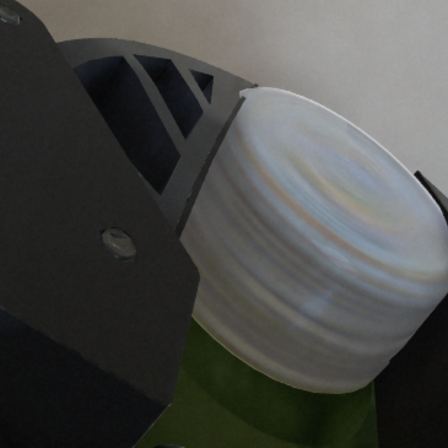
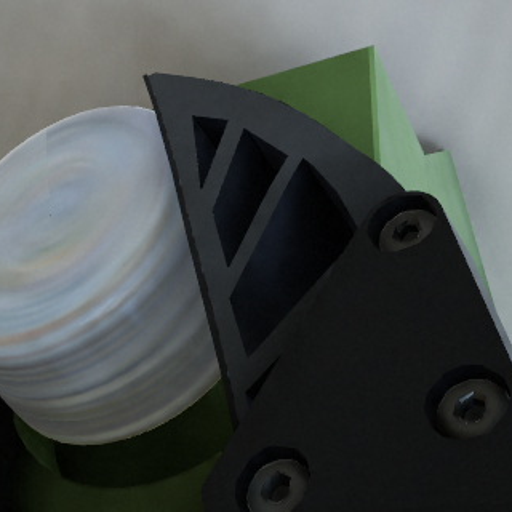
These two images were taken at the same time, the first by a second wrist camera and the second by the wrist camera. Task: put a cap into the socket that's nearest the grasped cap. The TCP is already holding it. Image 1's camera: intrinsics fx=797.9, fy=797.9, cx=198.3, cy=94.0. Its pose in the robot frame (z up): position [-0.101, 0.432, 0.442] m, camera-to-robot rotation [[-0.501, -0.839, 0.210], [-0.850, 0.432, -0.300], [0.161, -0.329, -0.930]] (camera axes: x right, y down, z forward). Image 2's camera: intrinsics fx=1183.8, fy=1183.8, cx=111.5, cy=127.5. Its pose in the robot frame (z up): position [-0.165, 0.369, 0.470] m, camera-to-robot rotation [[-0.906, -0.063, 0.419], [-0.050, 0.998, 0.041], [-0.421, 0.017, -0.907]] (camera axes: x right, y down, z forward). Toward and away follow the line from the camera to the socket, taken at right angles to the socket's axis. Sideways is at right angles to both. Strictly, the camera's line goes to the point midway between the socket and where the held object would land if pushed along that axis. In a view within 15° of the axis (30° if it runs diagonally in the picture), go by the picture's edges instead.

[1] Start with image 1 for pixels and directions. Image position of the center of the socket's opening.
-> [254, 300]

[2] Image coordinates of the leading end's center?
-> [265, 274]

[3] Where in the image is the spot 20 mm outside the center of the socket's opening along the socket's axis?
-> [343, 212]

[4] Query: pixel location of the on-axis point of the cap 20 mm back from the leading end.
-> [346, 177]

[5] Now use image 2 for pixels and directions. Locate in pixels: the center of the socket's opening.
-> [153, 335]

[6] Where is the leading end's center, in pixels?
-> [135, 309]

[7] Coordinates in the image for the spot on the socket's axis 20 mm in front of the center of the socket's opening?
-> [82, 243]

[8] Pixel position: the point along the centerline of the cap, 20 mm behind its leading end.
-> [53, 218]

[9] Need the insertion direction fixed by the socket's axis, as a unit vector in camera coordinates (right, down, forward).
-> [0.46, 0.67, 0.58]

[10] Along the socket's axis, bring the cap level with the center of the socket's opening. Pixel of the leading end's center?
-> [146, 324]

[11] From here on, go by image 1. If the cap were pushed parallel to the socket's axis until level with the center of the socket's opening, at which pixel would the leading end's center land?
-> [251, 287]

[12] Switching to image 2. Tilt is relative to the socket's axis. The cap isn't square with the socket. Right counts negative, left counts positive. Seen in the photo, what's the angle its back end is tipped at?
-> 4°

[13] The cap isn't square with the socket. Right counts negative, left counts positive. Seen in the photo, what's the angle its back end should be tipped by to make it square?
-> -4°

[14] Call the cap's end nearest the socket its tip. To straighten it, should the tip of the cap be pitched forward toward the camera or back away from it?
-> The tip should be pitched back away from the camera.

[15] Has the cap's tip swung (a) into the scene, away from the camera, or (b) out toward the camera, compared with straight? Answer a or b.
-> b

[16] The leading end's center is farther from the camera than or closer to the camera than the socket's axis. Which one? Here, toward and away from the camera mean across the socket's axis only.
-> farther

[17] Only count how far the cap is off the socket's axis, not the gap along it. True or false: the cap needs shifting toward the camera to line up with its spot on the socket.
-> True
